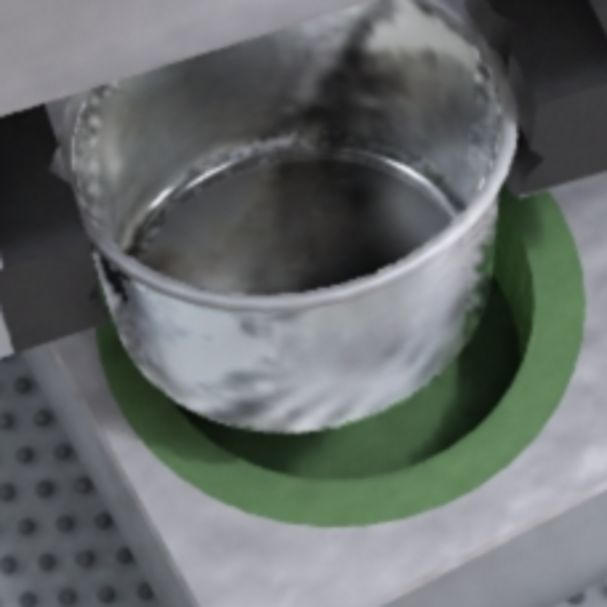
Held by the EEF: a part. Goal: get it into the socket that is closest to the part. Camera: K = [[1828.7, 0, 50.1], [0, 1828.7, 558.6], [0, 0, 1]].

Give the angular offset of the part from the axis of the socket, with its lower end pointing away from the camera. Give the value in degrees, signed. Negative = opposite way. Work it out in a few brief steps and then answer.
If it were straight, the part would be seen about 28° from end-on
It's seen about 39° from end-on
Its rear end leans 39 - 28 = 11° away from the camera, so its lower end points towards the camera
Answer: -11

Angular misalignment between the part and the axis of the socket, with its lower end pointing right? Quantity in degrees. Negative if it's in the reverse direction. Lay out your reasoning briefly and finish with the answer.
Lower end at (298, 284)
20 mm back along its center line: (284, 152)
If it were straight, that would be at (296, 185)
The difference has a component of 12.9 px left
At about 10.68 px/mm, that's 12.9 / 10.68 = 1.2 mm
Its rear end leans asin(1.2 / 20) = 3° that way, so its lower end points right
Answer: 3

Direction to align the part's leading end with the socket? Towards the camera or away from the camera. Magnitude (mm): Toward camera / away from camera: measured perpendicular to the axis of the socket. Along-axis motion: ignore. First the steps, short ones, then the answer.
Lower end at (298, 284), socket at (335, 300)
Gap along the axis ≈ 5.8 mm
Pushed straight in, it lands at (299, 310)
Its miss has a component of 9.3 px towards the camera
Scale that way ≈ 8.4 px/mm
Offset = 9.3 / 8.4 = 1.1 mm
Answer: Away, 1.1 mm
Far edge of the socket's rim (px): (334, 131)
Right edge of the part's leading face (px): (490, 273)
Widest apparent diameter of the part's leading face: 376 px
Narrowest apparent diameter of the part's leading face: 291 px
